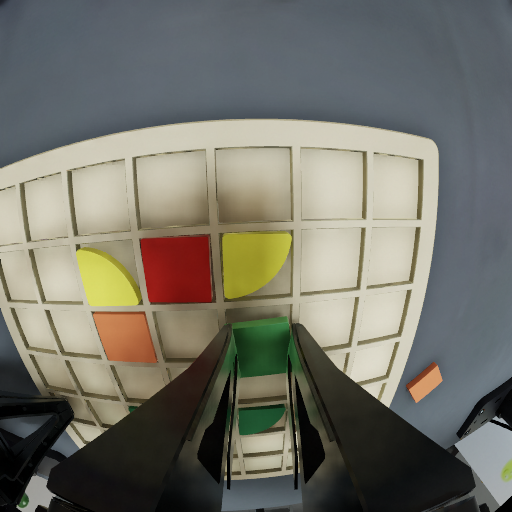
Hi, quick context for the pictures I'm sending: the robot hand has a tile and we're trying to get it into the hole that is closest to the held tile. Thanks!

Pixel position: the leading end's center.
(259, 345)
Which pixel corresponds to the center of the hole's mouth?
(259, 334)
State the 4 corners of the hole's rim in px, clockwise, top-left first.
(224, 309), (292, 304), (290, 356), (230, 361)
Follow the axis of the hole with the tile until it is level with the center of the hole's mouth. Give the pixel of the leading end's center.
(259, 341)
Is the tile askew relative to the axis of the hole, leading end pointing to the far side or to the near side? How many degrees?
far side, 2 degrees
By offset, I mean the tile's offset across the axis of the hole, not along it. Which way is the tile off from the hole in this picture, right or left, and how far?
Left, 1 mm
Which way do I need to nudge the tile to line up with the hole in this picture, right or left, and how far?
Right, 1 mm
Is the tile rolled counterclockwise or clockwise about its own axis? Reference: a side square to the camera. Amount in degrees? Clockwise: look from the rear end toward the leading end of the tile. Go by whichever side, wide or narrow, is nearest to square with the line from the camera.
counterclockwise, 9 degrees
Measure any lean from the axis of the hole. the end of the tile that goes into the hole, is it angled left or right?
right
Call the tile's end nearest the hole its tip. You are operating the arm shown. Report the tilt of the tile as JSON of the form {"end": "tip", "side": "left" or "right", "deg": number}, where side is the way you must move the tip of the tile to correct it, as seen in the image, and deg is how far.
{"end": "tip", "side": "left", "deg": 6}
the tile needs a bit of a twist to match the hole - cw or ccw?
cw
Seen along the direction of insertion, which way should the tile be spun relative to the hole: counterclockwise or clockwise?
It should be spun clockwise.
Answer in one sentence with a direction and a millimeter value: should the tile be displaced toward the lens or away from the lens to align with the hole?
It should be displaced 3 mm toward the lens.
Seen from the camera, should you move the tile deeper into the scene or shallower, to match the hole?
Shallower
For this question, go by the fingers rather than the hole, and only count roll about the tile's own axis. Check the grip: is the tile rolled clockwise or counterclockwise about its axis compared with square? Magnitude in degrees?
counterclockwise, 8 degrees
